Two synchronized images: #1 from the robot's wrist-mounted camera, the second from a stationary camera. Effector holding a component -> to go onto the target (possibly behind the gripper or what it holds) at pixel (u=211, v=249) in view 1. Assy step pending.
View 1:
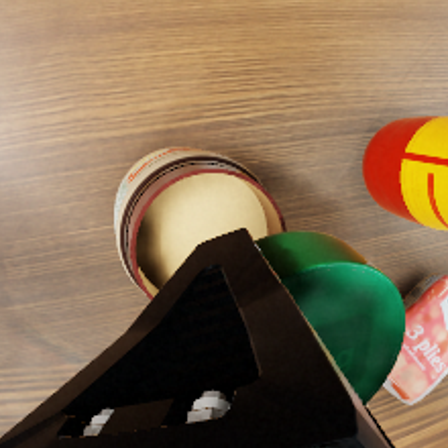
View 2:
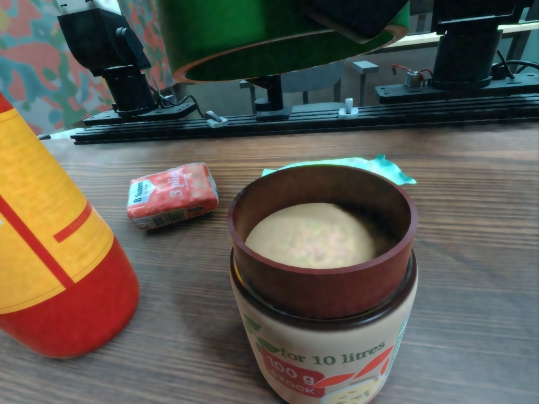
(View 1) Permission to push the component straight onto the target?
Not yet. Tilt the component's tail end 6° to the left and 11° toward the top of the picture, pivoting on its leading end. Move the component 11 mm to the left and 17 mm toward the top of the picture. Then guide it straight on.
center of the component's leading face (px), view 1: (279, 330)
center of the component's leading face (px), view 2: (284, 62)
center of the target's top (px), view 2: (315, 203)
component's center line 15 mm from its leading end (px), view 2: (277, 3)
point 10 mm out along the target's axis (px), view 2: (315, 176)
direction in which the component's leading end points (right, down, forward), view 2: [0.16, 0.92, 0.36]
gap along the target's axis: 40 mm
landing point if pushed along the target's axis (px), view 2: (293, 177)
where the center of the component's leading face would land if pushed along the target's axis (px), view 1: (242, 289)
